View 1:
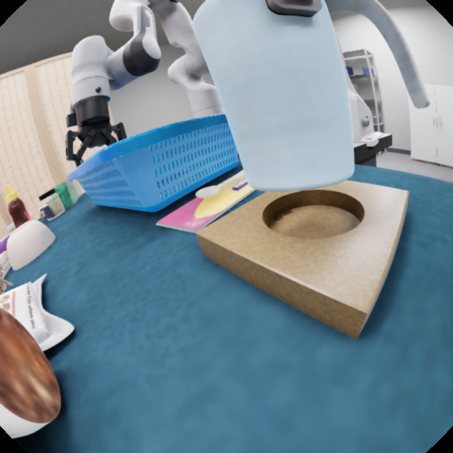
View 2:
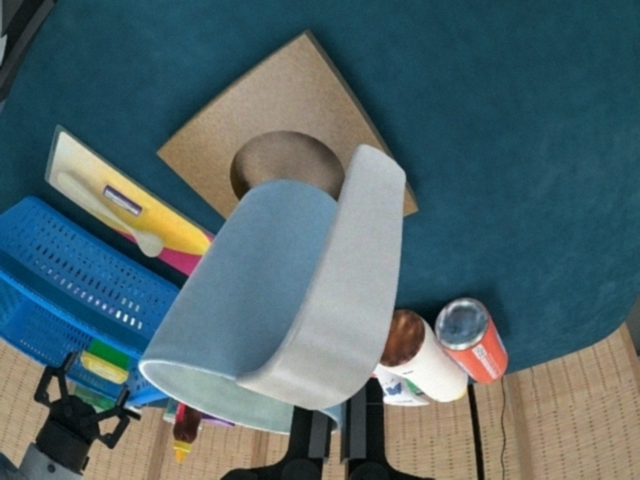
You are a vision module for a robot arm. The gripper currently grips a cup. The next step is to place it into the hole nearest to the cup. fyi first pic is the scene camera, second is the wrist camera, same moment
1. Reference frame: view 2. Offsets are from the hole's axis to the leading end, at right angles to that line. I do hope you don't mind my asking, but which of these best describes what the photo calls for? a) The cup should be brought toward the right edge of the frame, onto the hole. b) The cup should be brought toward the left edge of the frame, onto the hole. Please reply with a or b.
b
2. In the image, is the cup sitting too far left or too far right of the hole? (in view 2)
Right
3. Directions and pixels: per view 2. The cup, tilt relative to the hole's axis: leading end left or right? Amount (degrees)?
6 degrees right
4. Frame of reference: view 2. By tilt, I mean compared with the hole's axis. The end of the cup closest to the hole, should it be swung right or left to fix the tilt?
It should be swung left.
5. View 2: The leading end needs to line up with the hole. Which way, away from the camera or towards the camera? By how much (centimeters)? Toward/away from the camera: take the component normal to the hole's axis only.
0.78 cm towards
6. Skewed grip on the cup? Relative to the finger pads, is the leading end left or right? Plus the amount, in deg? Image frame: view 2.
5 degrees right
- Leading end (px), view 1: [301, 177]
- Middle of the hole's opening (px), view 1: [313, 209]
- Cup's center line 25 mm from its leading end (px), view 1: [293, 134]
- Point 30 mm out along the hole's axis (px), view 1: [309, 165]
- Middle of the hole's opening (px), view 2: [286, 183]
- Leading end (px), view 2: [292, 224]
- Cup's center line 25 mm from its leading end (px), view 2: [282, 257]
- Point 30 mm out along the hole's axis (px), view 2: [279, 216]
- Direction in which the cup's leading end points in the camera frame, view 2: [0.16, -0.70, 0.70]
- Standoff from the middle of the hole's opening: 2.60 cm
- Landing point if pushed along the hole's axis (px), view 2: [297, 195]
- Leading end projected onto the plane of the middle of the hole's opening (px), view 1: [304, 216]
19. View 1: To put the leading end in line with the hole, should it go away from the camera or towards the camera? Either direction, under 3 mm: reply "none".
Away
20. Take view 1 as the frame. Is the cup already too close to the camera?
Yes
